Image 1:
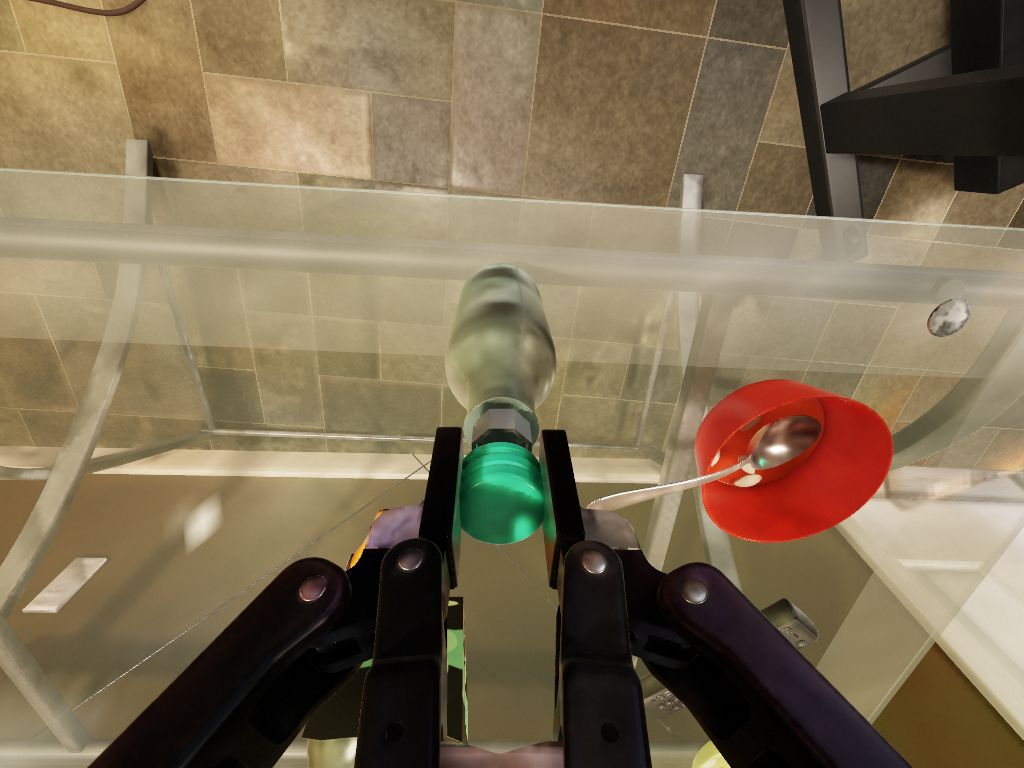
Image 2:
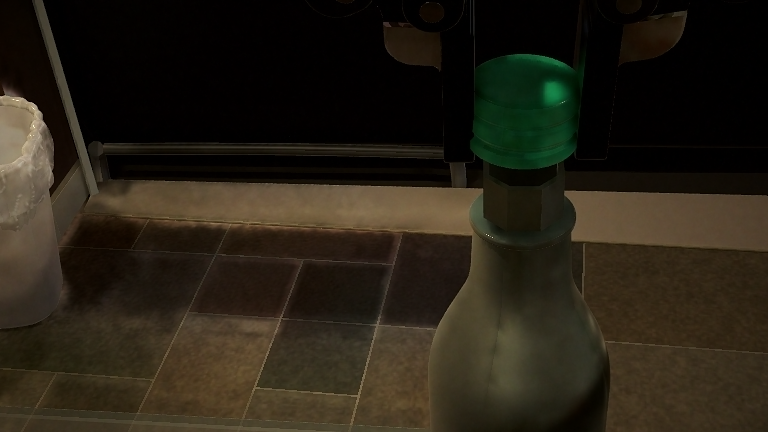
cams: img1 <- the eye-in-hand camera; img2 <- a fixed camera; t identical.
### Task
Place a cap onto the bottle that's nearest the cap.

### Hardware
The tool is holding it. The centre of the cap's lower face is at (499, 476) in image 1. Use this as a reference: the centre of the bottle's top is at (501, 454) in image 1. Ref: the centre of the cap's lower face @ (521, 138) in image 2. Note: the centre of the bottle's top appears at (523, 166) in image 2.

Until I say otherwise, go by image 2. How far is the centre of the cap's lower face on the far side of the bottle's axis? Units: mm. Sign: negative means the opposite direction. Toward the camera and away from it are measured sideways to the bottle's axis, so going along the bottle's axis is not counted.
-1.7
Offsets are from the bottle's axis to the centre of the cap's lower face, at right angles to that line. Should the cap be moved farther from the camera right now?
Yes
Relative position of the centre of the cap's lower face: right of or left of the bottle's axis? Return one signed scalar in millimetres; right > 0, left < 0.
-0.6
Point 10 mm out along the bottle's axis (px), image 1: (501, 474)
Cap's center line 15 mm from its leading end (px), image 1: (501, 512)
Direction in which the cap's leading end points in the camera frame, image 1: [-0.05, -0.47, 0.88]
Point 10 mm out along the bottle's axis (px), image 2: (524, 130)
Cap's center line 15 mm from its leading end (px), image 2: (524, 81)
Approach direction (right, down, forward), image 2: [0.06, 0.80, 0.59]
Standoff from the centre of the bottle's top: 8.8 mm
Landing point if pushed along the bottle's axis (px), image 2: (520, 170)
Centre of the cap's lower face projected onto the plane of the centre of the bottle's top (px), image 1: (499, 458)
